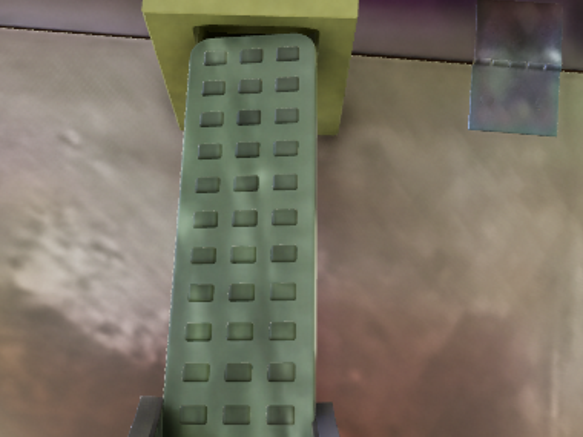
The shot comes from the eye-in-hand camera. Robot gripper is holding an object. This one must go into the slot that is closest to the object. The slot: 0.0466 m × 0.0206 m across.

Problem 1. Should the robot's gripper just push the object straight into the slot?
Not yet. Swing the object's tail end 8° away from the camera, pivoting on its leading end. Roll it 5° clockwise, as seen from its tail end. Then guide it straight in.

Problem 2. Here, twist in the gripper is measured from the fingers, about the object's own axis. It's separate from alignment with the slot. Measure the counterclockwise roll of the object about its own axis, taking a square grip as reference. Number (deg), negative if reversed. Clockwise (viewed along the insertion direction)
8

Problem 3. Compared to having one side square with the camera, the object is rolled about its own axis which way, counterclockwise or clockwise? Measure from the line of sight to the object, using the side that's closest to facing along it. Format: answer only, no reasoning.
counterclockwise
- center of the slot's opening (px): (257, 44)
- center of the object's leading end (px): (255, 52)
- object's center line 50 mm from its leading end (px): (250, 168)
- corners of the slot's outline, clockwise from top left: (191, 23), (320, 27), (317, 64), (199, 60)
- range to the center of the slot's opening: 25.7 cm
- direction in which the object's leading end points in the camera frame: [0.02, -0.96, 0.29]
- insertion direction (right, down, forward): [0.05, -0.99, 0.17]
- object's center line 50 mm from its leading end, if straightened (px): (248, 177)
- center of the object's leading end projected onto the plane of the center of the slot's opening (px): (255, 45)
